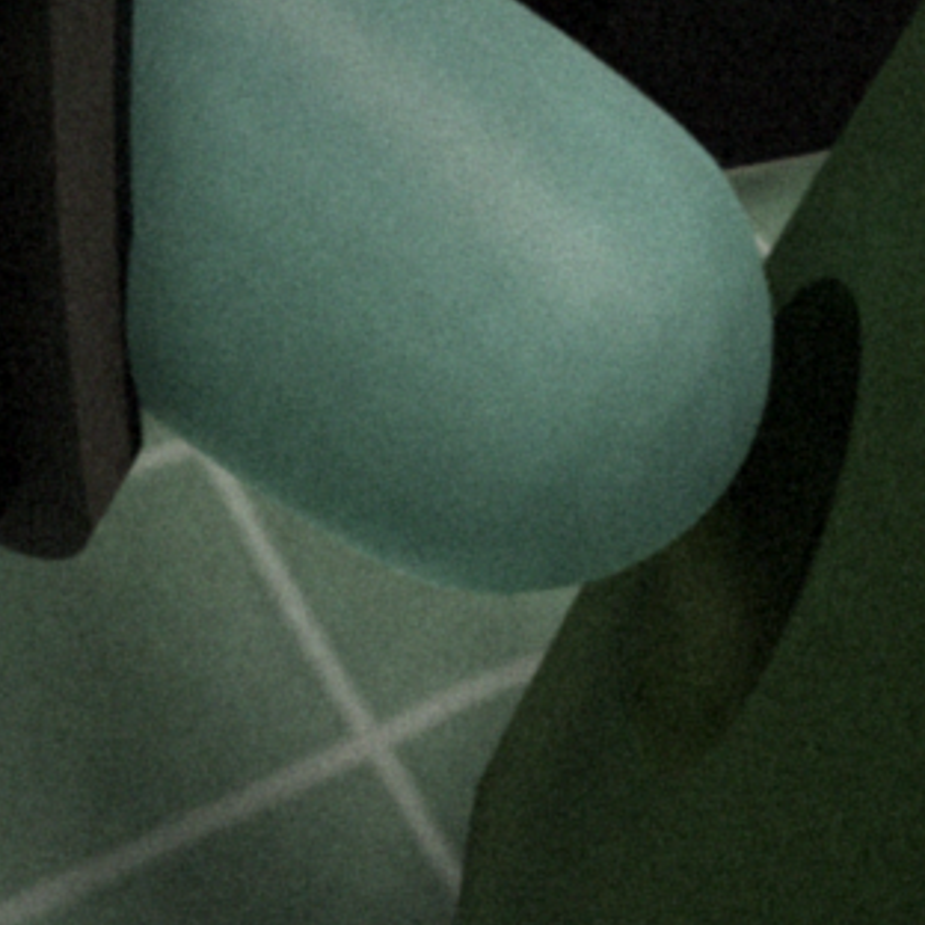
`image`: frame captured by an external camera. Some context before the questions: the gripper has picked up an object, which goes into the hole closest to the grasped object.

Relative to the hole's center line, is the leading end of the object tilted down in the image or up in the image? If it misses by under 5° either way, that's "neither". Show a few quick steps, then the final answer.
Leading end at [722, 474]
30 mm back along its center line: [317, 195]
If it were straight, that would be at [264, 300]
The difference has a component of 115.5 px up in the image
At about 17.38 px/mm, that's 115.5 / 17.38 = 6.6 mm
Its back end leans asin(6.6 / 30) = 13° that way, so its leading end points down in the image
Final answer: down
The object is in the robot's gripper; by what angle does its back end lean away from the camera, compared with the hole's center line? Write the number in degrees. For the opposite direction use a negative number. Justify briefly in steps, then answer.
If it were straight, the object would be seen about 75° from end-on
It's seen about 73° from end-on
Its back end leans 75 - 73 = 2° closer to the camera, so its leading end points farther from the camera
Final answer: -2
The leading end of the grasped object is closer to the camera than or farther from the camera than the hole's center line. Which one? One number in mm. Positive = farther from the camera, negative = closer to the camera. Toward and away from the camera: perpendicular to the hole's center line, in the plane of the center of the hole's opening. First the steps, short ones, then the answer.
Leading end at [722, 474], hole at [734, 522]
Gap along the axis ≈ 0.9 mm
Pushed straight in, it lands at [735, 479]
Its miss has a component of 14.0 px farther from the camera
Scale that way ≈ 4.32 px/mm
Offset = 14.0 / 4.32 = 3.2 mm
Final answer: 3.2
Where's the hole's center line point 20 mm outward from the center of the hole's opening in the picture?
[420, 404]
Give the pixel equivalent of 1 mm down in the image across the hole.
16.7
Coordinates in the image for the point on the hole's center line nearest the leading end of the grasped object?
[720, 517]
